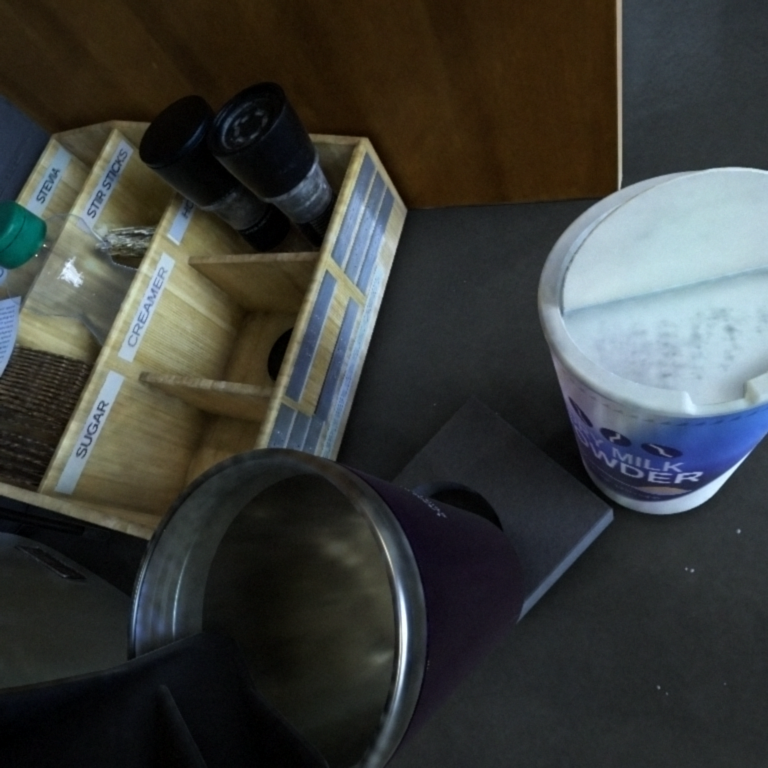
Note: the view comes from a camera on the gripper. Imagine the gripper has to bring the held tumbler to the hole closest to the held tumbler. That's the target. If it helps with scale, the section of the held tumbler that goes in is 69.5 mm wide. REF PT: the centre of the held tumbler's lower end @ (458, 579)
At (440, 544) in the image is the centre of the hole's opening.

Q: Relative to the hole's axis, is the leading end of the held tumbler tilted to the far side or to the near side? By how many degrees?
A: near side, 1 deg
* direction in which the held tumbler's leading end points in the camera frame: [0.44, 0.27, 0.85]
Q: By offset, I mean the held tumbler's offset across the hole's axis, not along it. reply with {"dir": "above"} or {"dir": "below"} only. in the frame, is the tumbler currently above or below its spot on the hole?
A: {"dir": "below"}
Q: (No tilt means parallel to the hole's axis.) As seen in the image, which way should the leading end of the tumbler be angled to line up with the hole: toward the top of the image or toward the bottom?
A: bottom
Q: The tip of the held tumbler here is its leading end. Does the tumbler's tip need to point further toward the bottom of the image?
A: Yes
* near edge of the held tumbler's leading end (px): (524, 597)
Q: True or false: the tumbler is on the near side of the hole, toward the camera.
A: True
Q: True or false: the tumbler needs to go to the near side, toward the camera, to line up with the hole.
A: False
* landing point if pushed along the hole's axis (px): (466, 580)
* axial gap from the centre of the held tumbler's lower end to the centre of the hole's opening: 15.7 mm
